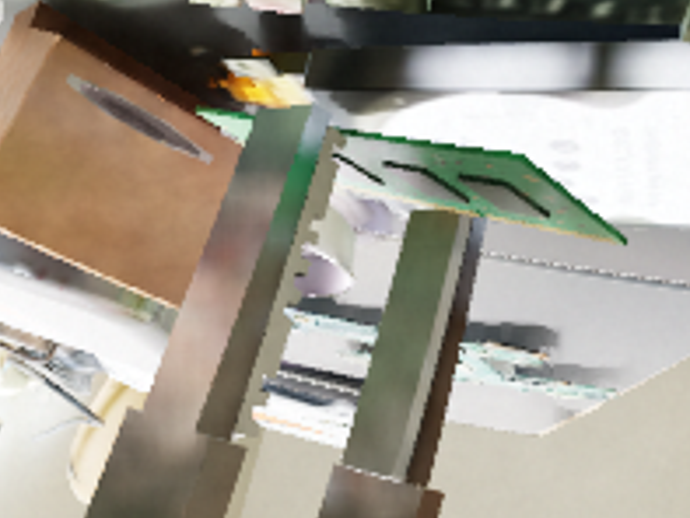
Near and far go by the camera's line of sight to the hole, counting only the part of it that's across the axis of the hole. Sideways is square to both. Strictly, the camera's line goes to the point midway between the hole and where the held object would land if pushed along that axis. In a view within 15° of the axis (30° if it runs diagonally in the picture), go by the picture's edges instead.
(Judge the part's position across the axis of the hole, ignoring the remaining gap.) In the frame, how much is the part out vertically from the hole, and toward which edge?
3.4 mm, toward the top edge

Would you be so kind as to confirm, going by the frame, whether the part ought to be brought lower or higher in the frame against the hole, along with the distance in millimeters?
Lower, 3.4 mm

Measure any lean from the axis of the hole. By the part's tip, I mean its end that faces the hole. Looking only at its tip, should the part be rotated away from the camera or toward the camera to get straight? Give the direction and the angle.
Away from the camera, 2°

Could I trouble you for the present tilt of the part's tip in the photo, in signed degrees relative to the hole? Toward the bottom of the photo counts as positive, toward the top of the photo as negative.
+5°

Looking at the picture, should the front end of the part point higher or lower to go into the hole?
higher

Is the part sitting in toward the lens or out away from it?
out
